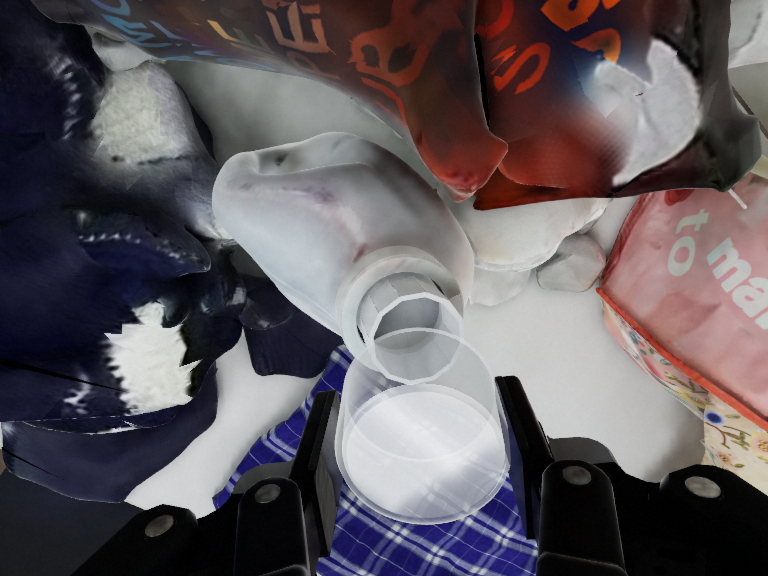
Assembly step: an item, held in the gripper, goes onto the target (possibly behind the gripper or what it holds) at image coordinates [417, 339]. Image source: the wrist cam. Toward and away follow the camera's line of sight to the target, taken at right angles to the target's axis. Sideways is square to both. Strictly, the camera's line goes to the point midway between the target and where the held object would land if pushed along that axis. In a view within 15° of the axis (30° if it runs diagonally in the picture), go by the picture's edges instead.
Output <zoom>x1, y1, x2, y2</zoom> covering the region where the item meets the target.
<zoom>260, 200, 540, 480</zoom>
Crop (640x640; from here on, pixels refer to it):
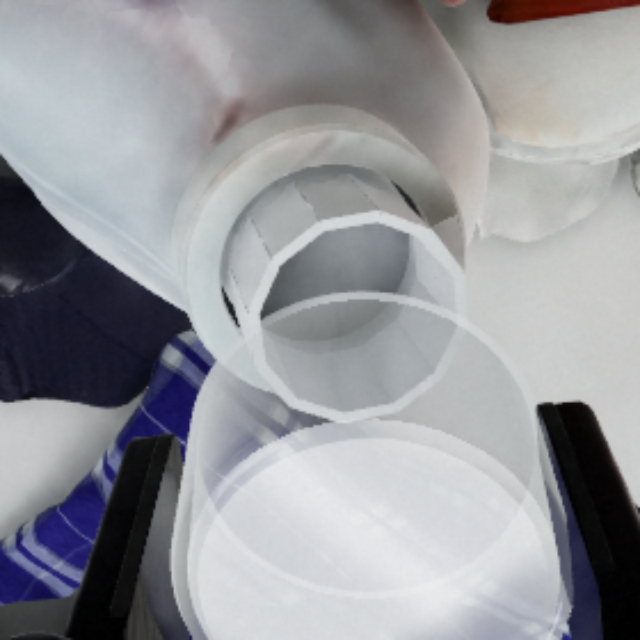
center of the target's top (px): (359, 319)
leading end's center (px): (364, 452)
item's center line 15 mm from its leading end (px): (367, 524)
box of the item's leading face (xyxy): [189, 290, 542, 597]
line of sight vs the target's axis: 28°
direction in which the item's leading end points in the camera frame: [0.05, -0.33, 0.94]
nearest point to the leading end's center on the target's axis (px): (449, 460)
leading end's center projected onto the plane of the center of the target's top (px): (294, 311)
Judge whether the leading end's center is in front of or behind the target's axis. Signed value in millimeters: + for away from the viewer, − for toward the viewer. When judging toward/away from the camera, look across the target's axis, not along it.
-7.6
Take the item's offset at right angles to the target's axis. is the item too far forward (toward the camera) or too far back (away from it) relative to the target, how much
too far forward, 7.6 mm
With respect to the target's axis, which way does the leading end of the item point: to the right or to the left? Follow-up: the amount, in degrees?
13° right
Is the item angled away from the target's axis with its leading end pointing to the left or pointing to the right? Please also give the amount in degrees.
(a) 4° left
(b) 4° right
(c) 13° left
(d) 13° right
d
